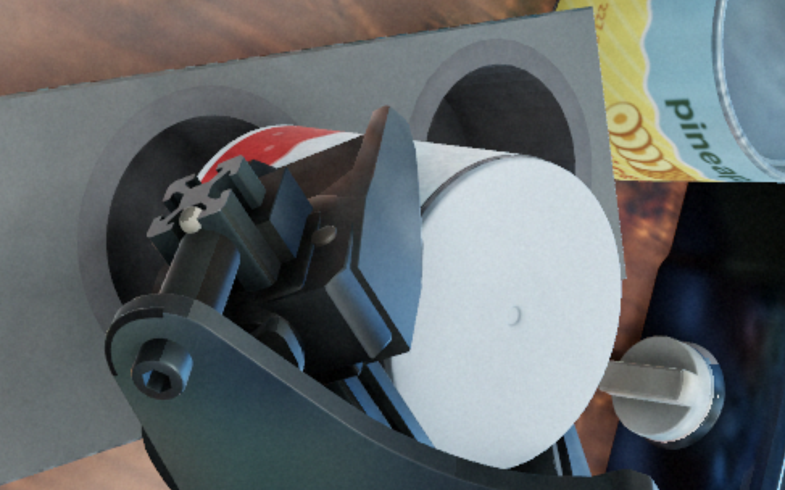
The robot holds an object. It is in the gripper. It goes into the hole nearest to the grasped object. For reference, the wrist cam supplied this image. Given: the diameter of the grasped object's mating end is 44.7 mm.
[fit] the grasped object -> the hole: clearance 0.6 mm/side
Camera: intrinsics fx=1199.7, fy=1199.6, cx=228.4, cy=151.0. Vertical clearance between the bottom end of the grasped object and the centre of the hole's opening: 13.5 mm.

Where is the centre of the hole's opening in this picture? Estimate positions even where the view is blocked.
x=216, y=236
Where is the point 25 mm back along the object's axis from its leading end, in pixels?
x=359, y=270
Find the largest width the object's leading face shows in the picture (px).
243 px
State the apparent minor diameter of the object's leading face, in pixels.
197 px
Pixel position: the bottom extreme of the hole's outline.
x=203, y=358
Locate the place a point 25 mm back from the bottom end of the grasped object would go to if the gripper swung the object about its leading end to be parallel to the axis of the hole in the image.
x=359, y=253
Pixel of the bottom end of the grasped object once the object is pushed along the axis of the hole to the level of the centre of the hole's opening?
x=235, y=241
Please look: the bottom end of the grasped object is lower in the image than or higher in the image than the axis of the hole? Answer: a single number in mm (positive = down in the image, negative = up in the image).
1
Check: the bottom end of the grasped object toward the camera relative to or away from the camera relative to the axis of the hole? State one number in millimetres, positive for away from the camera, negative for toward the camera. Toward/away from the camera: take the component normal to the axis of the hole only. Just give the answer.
4
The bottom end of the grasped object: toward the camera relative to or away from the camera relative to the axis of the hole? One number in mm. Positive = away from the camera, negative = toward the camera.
4
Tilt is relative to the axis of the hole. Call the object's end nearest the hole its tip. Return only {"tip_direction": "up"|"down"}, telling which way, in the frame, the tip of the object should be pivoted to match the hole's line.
{"tip_direction": "down"}
